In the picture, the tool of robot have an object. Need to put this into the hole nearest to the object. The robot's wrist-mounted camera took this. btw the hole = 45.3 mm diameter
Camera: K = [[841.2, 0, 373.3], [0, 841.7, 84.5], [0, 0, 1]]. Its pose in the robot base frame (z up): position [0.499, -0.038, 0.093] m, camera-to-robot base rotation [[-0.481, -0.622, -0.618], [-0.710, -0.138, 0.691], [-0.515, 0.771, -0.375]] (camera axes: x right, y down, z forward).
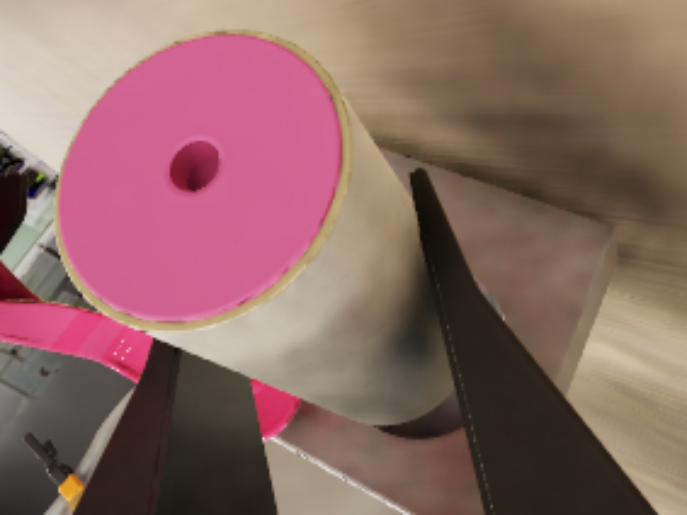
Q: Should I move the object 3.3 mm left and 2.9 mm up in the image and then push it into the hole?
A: Not yet. That move goes the wrong way. Swing the object's tail end 6 degrees up in the image, pivoting on its leading end. Move the object 3.3 mm right and 2.9 mm up in the image. Then slide it straight in.
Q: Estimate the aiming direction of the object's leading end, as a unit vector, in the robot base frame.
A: [-0.94, 0.33, -0.10]
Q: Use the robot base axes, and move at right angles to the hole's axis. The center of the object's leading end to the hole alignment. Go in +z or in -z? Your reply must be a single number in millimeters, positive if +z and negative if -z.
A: -4.2
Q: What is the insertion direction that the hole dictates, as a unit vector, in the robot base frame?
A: [-0.96, 0.29, 0.00]
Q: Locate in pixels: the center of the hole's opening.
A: [420, 345]
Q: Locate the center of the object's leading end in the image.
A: [385, 327]
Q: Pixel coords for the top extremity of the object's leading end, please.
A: [382, 238]
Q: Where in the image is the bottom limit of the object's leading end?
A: [389, 426]
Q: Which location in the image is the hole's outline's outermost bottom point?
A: [423, 439]
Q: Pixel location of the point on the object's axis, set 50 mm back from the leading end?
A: [316, 268]
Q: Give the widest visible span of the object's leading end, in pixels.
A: 190 px
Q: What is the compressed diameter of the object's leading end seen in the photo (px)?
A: 176 px
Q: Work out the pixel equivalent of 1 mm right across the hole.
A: 3.8
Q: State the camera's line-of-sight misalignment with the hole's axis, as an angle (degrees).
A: 21 degrees
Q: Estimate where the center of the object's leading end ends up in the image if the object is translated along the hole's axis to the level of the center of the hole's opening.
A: [408, 357]
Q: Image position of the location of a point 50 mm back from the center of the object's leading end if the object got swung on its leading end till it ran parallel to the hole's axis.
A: [321, 239]
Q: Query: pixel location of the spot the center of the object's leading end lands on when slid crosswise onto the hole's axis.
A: [399, 314]
